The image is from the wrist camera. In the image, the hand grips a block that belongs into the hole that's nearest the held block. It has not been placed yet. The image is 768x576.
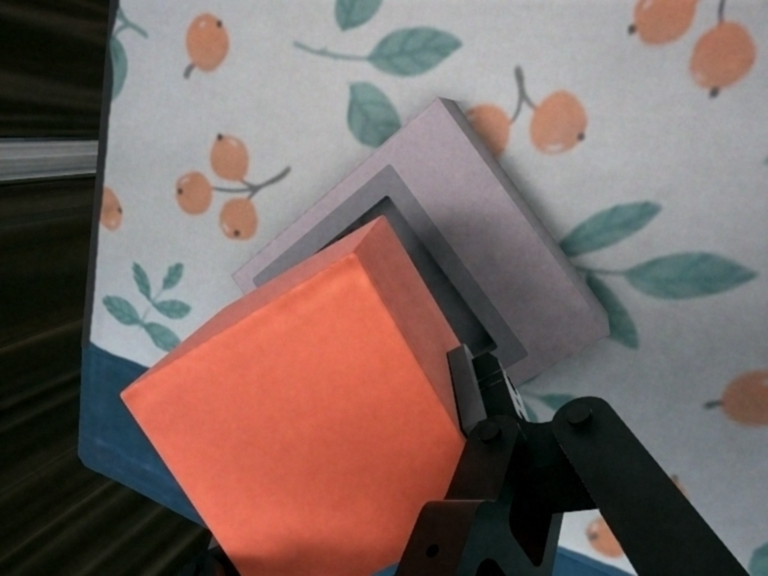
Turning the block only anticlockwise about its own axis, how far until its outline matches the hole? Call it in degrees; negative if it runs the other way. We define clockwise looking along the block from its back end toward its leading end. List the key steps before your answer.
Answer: Across its leading end, its midline runs from (297, 264) to (406, 436)
Matched to the hole, that would run from (285, 272) to (417, 430)
So it's rolled about 8° clockwise
Answer: 8

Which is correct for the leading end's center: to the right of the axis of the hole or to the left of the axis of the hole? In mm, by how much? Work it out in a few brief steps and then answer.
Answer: Leading end at (353, 353), hole at (377, 317)
Gap along the axis ≈ 44.5 mm
Pushed straight in, it lands at (393, 315)
Its miss has a component of 16.1 px to the right
Scale that way ≈ 2.27 px/mm
Offset = 16.1 / 2.27 = 7.1 mm
Answer: 7.1 mm right

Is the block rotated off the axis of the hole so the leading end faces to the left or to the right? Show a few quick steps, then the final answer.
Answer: Leading end at (353, 353)
50 mm back along its center line: (326, 424)
If it were straight, that would be at (281, 421)
The difference has a component of 43.1 px to the right
At about 3.5 px/mm, that's 43.1 / 3.5 = 12.3 mm
Its back end leans asin(12.3 / 50) = 14° that way, so its leading end points to the left
Answer: left

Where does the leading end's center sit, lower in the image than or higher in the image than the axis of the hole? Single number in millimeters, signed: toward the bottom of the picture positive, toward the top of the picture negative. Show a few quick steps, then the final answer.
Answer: Leading end at (353, 353), hole at (377, 317)
Gap along the axis ≈ 44.5 mm
Pushed straight in, it lands at (393, 315)
Its miss has a component of 3.8 px toward the top of the picture
Scale that way ≈ 2.27 px/mm
Offset = 3.8 / 2.27 = 1.7 mm
Answer: -1.7

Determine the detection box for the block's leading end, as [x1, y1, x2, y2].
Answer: [216, 213, 491, 475]

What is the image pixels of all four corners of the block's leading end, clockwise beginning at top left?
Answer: (216, 312), (383, 213), (491, 395), (326, 475)

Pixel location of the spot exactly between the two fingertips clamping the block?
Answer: (365, 425)

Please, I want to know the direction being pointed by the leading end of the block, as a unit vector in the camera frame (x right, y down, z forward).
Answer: [0.09, -0.26, 0.96]
